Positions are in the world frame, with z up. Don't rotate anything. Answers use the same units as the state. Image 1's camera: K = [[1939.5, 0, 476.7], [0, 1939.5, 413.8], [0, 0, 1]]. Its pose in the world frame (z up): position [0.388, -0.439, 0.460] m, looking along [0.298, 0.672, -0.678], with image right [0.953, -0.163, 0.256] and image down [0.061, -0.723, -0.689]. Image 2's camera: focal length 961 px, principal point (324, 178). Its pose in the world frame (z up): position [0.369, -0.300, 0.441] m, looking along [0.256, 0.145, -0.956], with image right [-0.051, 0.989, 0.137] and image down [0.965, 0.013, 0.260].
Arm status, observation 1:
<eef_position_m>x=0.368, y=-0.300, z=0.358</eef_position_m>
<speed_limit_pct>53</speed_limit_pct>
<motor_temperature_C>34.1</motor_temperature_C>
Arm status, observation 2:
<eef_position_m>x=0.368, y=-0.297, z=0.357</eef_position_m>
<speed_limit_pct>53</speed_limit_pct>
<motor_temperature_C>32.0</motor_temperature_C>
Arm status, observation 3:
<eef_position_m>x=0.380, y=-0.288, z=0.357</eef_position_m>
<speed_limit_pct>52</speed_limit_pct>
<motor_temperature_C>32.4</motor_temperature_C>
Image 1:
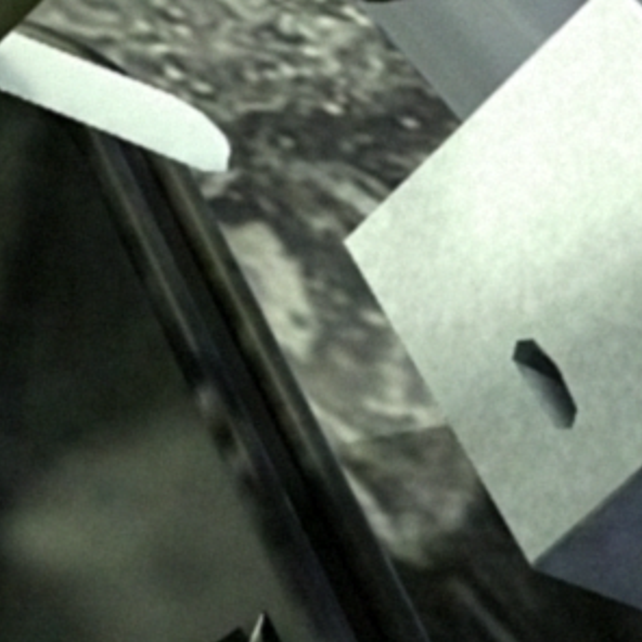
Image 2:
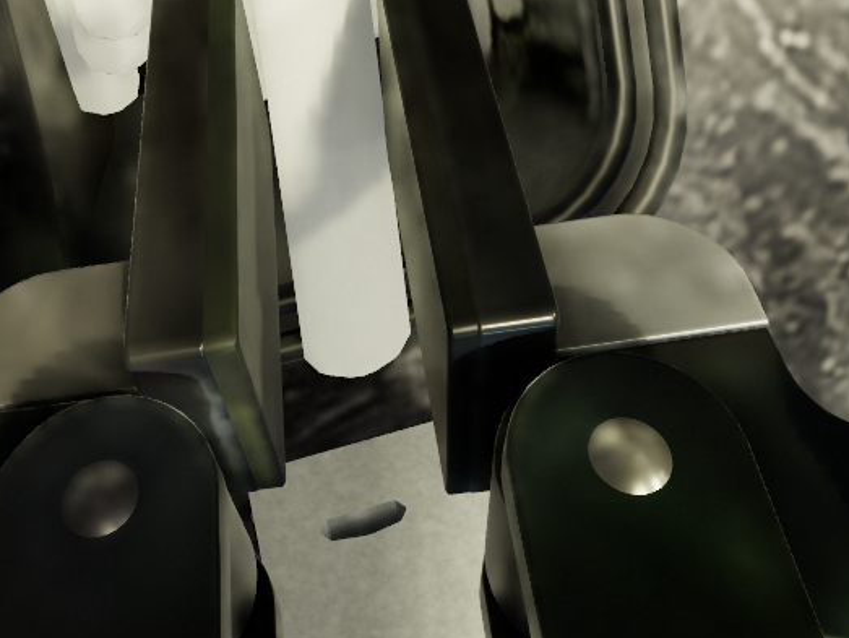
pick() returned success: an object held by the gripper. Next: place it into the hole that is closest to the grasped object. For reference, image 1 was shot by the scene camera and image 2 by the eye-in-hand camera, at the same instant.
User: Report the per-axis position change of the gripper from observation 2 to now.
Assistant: x=0.012, y=0.009, z=0.000

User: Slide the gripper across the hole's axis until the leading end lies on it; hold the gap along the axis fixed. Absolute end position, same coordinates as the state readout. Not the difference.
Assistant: x=0.378, y=-0.293, z=0.353

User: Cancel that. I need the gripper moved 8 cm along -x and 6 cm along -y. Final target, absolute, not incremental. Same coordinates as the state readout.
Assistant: x=0.300, y=-0.348, z=0.357
